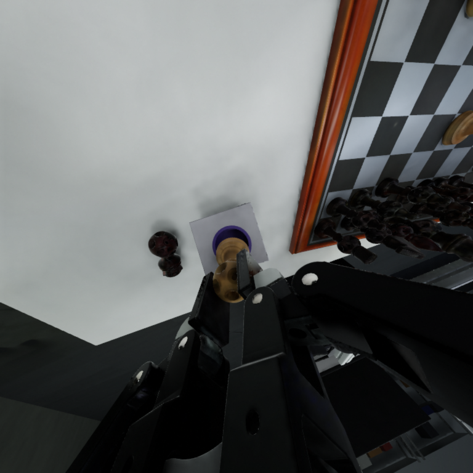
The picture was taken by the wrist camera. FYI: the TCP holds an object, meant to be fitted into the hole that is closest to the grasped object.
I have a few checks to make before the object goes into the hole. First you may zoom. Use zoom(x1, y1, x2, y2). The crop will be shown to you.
zoom(190, 210, 290, 310)
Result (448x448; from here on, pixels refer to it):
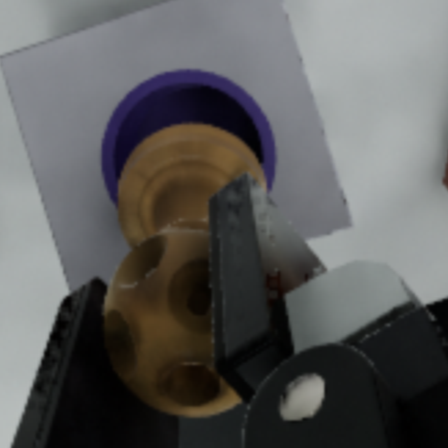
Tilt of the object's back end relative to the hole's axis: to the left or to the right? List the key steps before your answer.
Leading end at (192, 192)
50 mm back along its center line: (183, 344)
If it were straight, that would be at (148, 241)
The difference has a component of 32.1 px to the right
At about 7.61 px/mm, that's 32.1 / 7.61 = 4.2 mm
Its back end leans asin(4.2 / 50) = 5° that way, so its leading end points to the left
So: right
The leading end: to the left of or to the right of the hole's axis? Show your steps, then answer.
Leading end at (192, 192), hole at (187, 158)
Gap along the axis ≈ 6.3 mm
Pushed straight in, it lands at (196, 188)
Its miss has a component of 8.7 px to the right
Scale that way ≈ 4.6 px/mm
Offset = 8.7 / 4.6 = 1.9 mm
So: right
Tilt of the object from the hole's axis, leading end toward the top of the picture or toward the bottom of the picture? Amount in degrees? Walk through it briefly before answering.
Leading end at (192, 192)
50 mm back along its center line: (183, 344)
If it were straight, that would be at (148, 241)
The difference has a component of 107.0 px toward the bottom of the picture
At about 7.71 px/mm, that's 107.0 / 7.71 = 13.9 mm
Its back end leans asin(13.9 / 50) = 16° that way, so its leading end points toward the top of the picture
So: 16 deg up
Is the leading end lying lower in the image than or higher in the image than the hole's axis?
lower
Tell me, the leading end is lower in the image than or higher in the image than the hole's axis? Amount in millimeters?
6.5 mm lower
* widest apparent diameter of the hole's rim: 152 px
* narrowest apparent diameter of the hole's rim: 148 px
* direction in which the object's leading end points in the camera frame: [0.00, -0.29, 0.96]
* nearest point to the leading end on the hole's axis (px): (183, 160)
